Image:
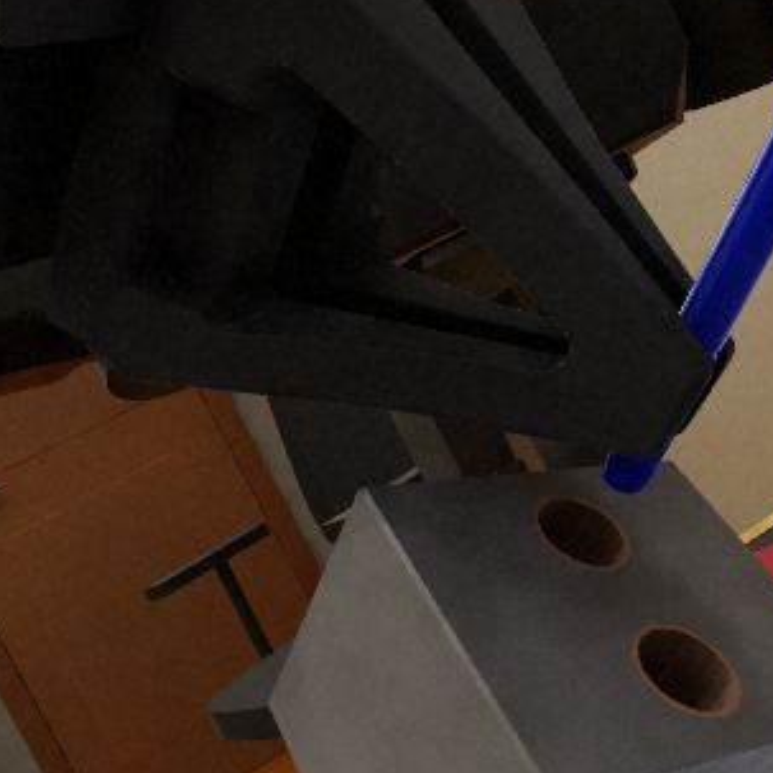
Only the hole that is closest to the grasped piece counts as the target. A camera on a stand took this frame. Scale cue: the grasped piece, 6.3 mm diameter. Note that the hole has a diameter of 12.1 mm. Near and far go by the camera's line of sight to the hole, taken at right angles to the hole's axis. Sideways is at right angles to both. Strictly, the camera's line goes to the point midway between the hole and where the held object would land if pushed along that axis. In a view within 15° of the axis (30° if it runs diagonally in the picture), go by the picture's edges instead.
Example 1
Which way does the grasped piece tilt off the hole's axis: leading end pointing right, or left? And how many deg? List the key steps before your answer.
Leading end at [620, 483]
30 mm back along its center line: [726, 280]
If it were straight, that would be at [742, 288]
The difference has a component of 18.0 px left
At about 9.15 px/mm, that's 18.0 / 9.15 = 2.0 mm
Its rear end leans asin(2.0 / 30) = 4° that way, so its leading end points right
Answer: 4° right
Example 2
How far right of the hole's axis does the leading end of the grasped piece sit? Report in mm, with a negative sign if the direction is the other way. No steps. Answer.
0.9
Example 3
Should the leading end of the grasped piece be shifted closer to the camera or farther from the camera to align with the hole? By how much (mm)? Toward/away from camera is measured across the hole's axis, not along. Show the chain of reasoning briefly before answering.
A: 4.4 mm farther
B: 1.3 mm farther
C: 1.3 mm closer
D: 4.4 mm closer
Leading end at [620, 483], hole at [581, 531]
Gap along the axis ≈ 6.6 mm
Pushed straight in, it lands at [597, 519]
Its miss has a component of 18.8 px farther from the camera
Scale that way ≈ 4.32 px/mm
Offset = 18.8 / 4.32 = 4.4 mm
Answer: D
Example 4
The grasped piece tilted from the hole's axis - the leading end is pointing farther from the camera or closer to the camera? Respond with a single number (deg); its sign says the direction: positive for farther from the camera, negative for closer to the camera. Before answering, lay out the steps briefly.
Leading end at [620, 483]
30 mm back along its center line: [726, 280]
If it were straight, that would be at [742, 288]
The difference has a component of 1.0 px farther from the camera
At about 3.37 px/mm, that's 1.0 / 3.37 = 0.3 mm
Its rear end leans asin(0.3 / 30) = 1° that way, so its leading end points closer to the camera
Answer: -1
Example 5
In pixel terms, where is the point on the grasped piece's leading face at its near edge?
[613, 494]
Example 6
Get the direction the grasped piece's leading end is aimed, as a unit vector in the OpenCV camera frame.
[-0.23, 0.76, 0.61]
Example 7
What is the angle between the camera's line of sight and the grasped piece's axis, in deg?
59
